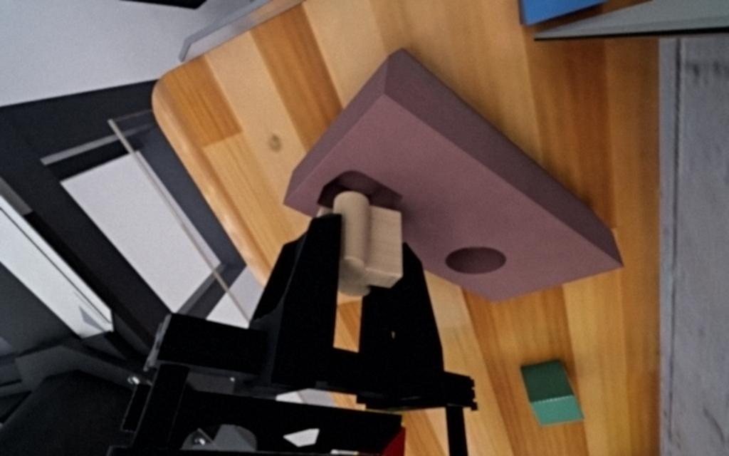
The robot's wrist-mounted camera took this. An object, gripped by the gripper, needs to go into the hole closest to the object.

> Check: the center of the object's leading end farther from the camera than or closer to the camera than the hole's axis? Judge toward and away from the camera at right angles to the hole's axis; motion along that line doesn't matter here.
Closer
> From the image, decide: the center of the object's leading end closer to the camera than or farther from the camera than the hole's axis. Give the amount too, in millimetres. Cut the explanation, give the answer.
Closer, 2 mm
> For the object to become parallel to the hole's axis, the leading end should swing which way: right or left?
Right
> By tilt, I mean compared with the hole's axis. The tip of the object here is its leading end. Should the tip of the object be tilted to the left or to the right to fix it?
The tip should be tilted to the right.
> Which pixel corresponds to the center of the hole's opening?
(358, 199)
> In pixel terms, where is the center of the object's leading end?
(355, 217)
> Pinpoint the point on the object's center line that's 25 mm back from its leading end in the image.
(352, 277)
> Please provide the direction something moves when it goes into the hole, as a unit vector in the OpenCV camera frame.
[0.11, -0.83, 0.54]
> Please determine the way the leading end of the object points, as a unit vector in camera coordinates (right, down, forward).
[0.04, -0.84, 0.54]
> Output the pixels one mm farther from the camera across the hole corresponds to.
1.5
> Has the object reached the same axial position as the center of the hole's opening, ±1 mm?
No
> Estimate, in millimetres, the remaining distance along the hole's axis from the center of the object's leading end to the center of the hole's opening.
10 mm
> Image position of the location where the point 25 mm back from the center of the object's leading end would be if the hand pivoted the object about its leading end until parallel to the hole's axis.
(346, 277)
